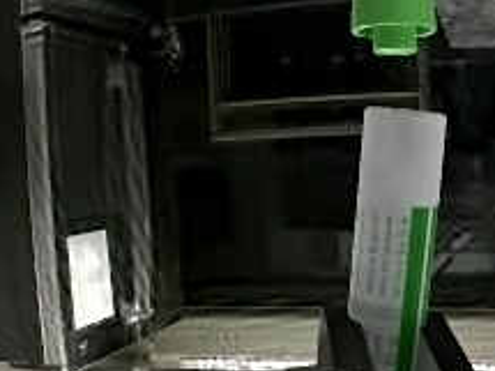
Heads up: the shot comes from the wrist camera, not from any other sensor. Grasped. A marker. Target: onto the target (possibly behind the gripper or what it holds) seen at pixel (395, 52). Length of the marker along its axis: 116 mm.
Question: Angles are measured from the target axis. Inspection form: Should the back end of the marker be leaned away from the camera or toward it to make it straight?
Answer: The back end should be leaned 6° toward the camera.
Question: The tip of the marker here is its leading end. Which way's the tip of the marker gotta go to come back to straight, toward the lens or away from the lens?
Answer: Away
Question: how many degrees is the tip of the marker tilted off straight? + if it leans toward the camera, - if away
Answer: +6°
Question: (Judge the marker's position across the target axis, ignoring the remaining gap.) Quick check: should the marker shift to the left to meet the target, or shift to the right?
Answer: It should shift to the left.
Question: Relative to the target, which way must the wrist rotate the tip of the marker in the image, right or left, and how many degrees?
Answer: Left, 7 degrees
